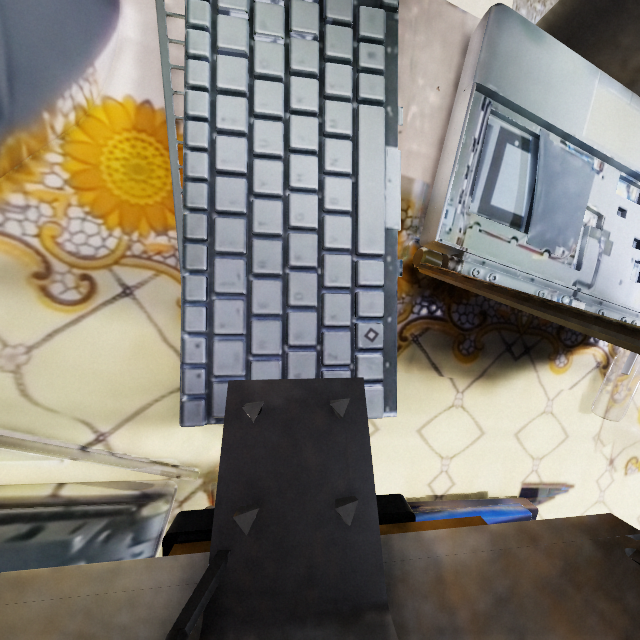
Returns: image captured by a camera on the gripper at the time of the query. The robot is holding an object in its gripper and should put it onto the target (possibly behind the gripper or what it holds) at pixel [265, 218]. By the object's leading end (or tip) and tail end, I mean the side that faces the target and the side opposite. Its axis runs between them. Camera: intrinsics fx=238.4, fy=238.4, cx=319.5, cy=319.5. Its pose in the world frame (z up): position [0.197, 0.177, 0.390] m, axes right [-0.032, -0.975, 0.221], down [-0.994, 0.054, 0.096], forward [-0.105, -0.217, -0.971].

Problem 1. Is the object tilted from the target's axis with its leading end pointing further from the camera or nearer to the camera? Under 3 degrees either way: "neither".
nearer
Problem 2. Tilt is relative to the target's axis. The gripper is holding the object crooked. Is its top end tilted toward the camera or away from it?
away
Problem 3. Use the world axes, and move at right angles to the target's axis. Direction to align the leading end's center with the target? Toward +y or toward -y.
+y
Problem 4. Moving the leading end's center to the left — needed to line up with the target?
yes
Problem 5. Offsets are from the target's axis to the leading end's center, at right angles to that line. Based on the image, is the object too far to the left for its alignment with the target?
No
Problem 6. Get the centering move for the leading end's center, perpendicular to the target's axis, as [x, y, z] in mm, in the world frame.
[-12.5, 17.3, 0.0]
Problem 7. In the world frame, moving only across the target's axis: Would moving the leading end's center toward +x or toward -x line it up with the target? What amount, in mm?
-x, 12 mm
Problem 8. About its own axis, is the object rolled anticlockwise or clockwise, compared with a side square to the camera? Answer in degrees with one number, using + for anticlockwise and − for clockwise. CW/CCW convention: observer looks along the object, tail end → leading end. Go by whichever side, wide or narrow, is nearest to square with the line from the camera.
+2
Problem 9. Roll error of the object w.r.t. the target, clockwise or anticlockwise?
clockwise
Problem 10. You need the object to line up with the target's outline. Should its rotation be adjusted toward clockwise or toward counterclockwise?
It should be adjusted toward counterclockwise.
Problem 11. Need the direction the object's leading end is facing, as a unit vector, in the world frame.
[-0.11, -0.10, -0.99]
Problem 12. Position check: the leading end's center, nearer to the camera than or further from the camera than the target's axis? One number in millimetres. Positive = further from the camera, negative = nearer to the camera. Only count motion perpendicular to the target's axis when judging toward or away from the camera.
+16
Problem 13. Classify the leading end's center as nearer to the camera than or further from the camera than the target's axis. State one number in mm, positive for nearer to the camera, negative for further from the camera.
-16
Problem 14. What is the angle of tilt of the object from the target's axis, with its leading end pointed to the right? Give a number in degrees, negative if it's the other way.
+7
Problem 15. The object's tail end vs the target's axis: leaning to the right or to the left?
left
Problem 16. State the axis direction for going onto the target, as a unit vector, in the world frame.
[0.00, 0.00, -1.00]
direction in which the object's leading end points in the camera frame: [-0.12, 0.01, 0.99]
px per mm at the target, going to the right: 1.5
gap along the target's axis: 46 mm
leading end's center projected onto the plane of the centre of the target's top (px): (290,200)
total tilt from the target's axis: 9 degrees
